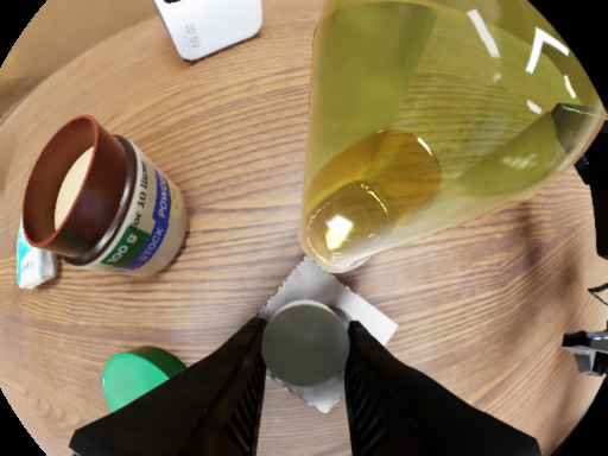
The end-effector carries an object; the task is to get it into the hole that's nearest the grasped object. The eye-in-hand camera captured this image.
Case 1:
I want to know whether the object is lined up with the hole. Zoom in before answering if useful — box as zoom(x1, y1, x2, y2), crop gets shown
zoom(210, 230, 380, 400)
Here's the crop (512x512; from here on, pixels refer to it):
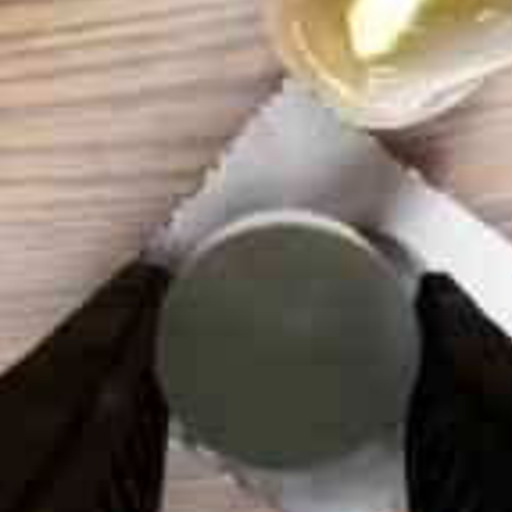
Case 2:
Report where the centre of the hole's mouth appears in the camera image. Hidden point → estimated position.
(330, 337)
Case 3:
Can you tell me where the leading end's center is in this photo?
(285, 320)
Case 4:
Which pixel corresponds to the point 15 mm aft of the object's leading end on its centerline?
(286, 343)
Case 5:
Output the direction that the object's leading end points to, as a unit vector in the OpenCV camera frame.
[0.00, 0.25, 0.97]
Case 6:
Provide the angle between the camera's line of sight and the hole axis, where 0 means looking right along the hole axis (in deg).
14 degrees
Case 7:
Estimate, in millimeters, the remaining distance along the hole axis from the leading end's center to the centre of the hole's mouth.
Hard to tell from nearly end-on: probably 0 to 7 mm. A look from the side would help.
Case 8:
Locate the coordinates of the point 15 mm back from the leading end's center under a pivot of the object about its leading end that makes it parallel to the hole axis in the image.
(288, 344)
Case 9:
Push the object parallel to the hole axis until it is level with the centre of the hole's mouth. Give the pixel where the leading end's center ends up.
(285, 318)
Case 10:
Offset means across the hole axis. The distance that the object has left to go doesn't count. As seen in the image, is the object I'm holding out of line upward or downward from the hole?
upward
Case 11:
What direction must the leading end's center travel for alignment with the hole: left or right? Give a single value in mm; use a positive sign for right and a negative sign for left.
7
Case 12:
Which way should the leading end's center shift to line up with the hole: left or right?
Right
